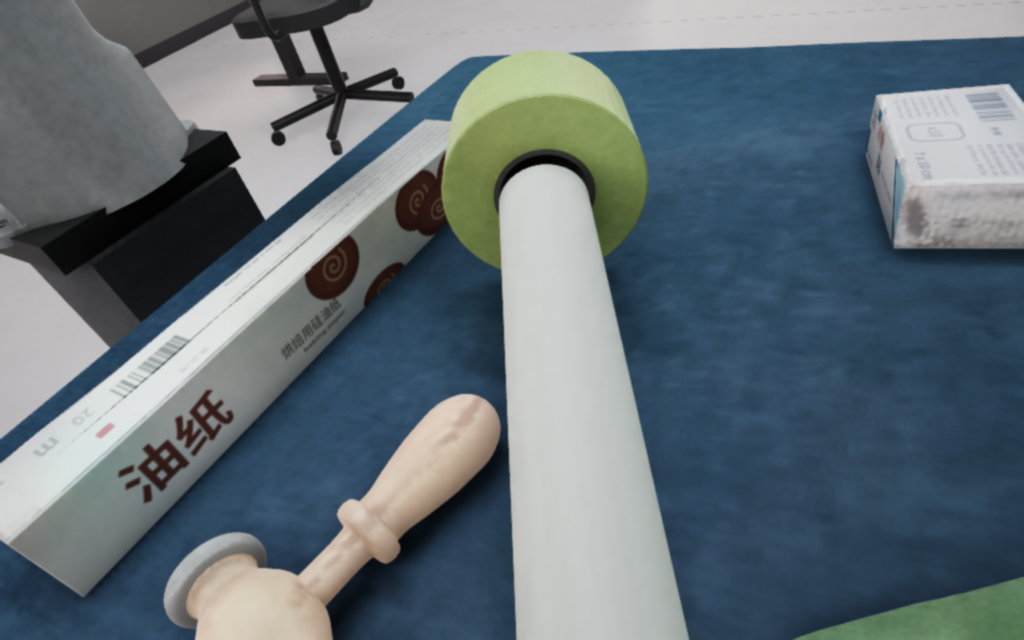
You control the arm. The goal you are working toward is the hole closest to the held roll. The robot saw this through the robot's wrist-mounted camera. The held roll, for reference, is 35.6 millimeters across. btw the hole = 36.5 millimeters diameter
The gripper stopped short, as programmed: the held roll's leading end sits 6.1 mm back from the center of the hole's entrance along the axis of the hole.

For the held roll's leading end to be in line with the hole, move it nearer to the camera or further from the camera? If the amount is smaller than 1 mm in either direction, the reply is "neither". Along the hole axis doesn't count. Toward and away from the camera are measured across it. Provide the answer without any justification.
neither
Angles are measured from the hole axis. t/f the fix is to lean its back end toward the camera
true
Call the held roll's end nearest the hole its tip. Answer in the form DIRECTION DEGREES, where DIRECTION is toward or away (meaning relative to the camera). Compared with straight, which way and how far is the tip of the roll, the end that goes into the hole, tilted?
toward 4
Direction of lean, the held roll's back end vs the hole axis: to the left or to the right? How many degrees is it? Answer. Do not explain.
1° right
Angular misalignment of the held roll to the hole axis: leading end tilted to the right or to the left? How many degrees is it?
1° left
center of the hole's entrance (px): (544,196)
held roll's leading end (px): (543,203)
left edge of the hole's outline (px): (499,201)
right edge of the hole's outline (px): (589,191)
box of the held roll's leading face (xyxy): [499, 164, 588, 239]
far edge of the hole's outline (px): (548,234)
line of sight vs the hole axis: 31°
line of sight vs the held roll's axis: 35°
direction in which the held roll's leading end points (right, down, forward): [-0.04, -0.72, 0.69]
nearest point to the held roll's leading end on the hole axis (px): (545,204)
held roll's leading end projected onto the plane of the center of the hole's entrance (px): (543,195)
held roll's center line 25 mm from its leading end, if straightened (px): (547,240)
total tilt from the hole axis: 4°
